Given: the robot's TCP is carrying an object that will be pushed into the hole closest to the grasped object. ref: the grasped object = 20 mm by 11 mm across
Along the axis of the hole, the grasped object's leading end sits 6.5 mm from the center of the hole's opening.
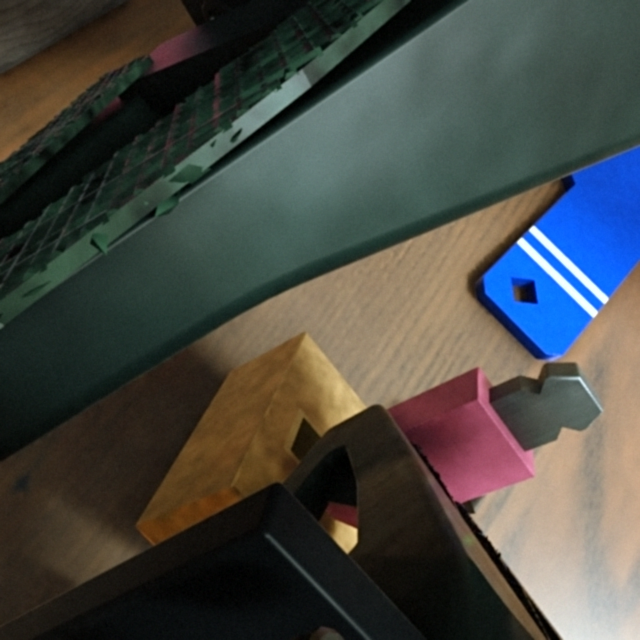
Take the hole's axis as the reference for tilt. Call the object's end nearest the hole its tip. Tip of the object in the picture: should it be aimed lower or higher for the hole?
higher

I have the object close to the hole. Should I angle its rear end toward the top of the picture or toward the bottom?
Bottom

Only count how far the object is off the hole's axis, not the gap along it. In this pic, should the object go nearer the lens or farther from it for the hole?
Farther

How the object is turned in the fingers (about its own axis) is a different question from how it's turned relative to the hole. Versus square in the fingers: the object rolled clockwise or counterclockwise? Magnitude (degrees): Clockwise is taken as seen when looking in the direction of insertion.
Clockwise, 1°

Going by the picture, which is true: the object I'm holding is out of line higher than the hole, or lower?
lower

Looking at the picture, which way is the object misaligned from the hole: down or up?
Down

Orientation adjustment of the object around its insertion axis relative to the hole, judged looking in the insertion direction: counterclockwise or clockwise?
counterclockwise

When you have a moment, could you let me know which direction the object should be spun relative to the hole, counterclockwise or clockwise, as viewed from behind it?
Counterclockwise
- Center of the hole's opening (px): x=322, y=462
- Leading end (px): x=330, y=492
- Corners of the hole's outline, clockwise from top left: x=303, y=416, x=351, y=473, x=342, y=509, x=290, y=450
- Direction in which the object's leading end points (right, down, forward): [-0.76, 0.45, 0.46]
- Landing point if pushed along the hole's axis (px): x=308, y=500
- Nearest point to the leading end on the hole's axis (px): x=343, y=454
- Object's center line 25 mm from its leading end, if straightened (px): x=427, y=457
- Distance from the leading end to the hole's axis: 12.7 mm
